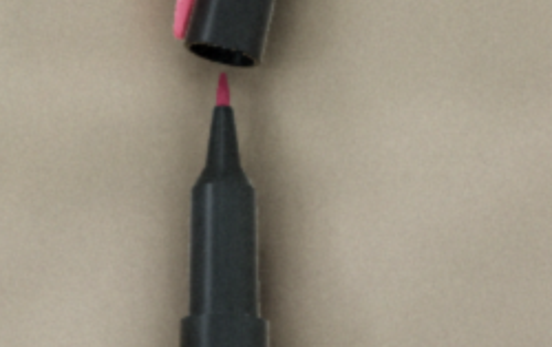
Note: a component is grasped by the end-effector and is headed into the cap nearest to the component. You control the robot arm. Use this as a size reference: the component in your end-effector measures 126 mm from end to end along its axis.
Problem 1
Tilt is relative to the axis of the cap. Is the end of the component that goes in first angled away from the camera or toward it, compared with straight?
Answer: away

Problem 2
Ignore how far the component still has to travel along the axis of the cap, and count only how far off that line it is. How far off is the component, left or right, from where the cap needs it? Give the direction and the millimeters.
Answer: 0.7 mm right

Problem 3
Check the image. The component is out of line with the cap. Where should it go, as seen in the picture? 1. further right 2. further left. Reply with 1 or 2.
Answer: 2

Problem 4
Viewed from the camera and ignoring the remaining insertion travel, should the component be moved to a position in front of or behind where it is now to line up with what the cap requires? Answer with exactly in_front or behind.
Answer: in_front

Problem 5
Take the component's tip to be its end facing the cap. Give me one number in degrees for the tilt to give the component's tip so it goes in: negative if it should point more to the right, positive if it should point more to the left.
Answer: -12°

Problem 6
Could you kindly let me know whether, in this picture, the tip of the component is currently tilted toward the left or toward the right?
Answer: The tip is tilted toward the left.
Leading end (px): (223, 72)
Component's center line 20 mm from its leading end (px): (223, 225)
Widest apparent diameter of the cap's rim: 66 px
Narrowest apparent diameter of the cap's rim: 15 px
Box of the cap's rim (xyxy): [189, 44, 254, 66]
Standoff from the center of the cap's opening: 1.7 mm
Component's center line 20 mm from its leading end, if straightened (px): (187, 224)
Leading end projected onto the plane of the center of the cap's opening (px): (226, 60)
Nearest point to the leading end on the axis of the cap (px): (218, 67)
